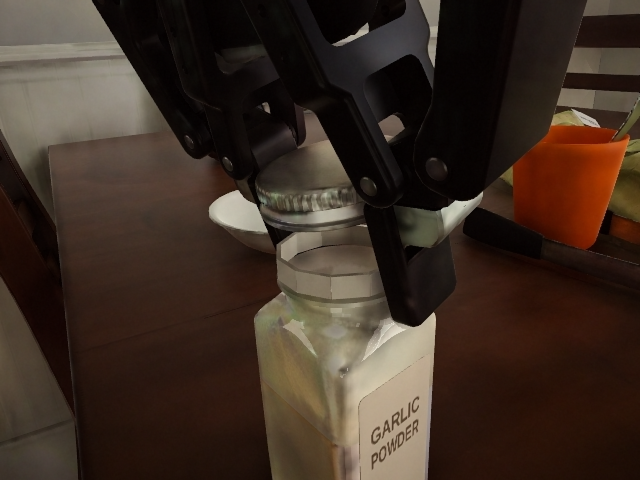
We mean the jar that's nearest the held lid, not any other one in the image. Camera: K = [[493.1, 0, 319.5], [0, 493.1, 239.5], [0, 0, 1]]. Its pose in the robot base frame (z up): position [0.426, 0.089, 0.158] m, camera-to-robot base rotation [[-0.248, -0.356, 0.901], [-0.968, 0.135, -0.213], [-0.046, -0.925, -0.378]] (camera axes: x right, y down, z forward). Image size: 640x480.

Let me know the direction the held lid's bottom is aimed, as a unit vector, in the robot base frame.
[0.05, -0.18, -0.98]

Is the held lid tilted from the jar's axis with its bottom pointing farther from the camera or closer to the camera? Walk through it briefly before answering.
If it were straight, the held lid would be seen about 73° from end-on
It's seen about 68° from end-on
Its back end leans 73 - 68 = 5° closer to the camera, so its bottom points farther from the camera
Answer: Farther

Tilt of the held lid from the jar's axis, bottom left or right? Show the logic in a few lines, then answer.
Bottom at (339, 194)
10 mm back along its center line: (332, 160)
If it were straight, that would be at (338, 158)
The difference has a component of 6.1 px left
At about 3.75 px/mm, that's 6.1 / 3.75 = 1.6 mm
Its back end leans asin(1.6 / 10) = 9° that way, so its bottom points right
Answer: Right

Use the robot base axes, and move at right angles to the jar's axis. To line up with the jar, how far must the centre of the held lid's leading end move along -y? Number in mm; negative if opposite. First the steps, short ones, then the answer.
Move right ≈ 0.2 mm, along [-0.27, -0.96, 0.00]
Move farther from the camera ≈ 0.0 mm, along [0.96, -0.27, 0.00]
y: 0.2 × -0.96 + 0.0 × -0.27 = -0.2 mm
Answer: 0.2

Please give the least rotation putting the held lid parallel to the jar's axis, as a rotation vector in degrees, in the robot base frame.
[11, 3, 0]

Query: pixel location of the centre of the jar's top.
(341, 246)

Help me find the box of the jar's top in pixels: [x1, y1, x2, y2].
[276, 223, 408, 276]

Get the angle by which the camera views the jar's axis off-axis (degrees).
67

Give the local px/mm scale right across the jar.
3.5

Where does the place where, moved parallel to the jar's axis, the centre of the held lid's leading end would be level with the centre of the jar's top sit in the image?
(341, 246)

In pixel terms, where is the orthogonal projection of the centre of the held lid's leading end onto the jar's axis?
(340, 194)
